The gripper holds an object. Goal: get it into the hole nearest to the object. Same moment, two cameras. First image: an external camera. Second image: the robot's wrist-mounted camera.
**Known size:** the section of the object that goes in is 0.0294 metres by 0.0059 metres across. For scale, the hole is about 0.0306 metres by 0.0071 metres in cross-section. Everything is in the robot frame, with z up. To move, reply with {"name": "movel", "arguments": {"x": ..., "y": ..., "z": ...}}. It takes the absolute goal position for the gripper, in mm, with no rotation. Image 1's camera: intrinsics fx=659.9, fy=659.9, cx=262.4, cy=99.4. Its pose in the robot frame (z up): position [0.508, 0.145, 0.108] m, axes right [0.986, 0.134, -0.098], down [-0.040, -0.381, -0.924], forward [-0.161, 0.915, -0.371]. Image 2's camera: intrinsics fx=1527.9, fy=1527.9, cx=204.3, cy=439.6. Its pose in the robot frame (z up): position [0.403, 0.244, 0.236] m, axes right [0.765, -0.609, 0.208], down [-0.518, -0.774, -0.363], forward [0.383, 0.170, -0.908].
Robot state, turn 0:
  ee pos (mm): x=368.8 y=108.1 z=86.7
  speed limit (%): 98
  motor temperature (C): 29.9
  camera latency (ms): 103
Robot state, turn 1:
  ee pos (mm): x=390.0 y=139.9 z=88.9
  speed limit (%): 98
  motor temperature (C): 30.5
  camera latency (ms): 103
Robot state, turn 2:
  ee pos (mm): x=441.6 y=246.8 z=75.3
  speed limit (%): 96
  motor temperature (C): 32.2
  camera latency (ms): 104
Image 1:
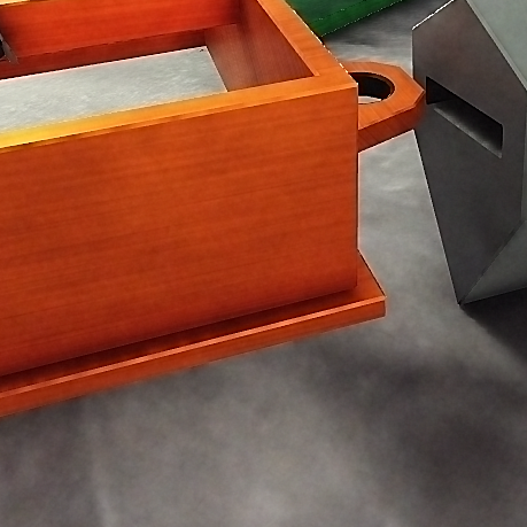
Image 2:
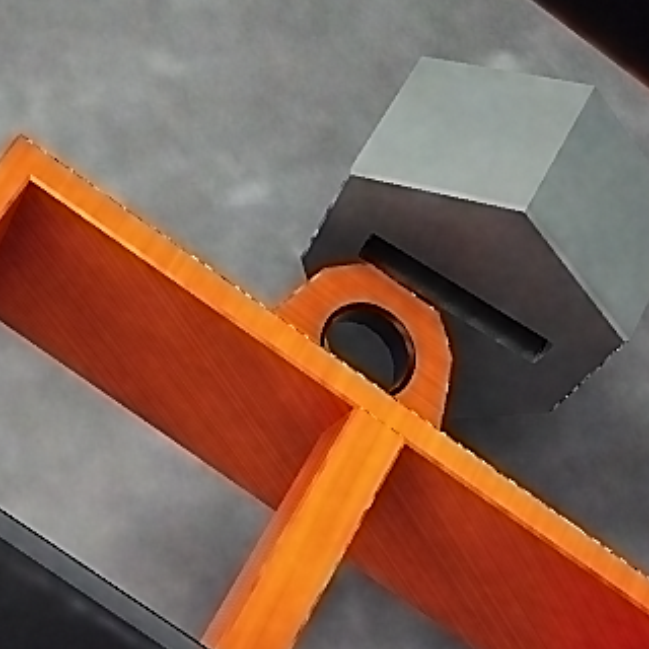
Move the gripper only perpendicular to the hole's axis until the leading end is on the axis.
{"name": "movel", "arguments": {"x": 444.5, "y": 239.6, "z": 71.3}}

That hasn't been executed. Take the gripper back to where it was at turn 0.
{"name": "movel", "arguments": {"x": 368.8, "y": 108.1, "z": 86.7}}
